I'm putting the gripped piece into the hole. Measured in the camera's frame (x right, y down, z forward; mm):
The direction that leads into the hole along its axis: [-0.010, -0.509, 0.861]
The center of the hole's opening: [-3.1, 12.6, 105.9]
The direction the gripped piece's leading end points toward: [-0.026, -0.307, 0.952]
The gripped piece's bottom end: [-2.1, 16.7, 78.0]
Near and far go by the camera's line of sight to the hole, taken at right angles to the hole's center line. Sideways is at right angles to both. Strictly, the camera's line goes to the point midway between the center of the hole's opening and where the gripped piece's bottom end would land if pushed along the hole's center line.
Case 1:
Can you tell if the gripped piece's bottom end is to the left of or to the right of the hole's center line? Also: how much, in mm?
right, 0.4 mm
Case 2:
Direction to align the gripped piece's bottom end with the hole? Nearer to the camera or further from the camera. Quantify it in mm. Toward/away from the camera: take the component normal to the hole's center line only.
further, 10.6 mm
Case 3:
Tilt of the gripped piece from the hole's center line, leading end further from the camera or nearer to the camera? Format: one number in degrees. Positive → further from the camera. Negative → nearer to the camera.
13
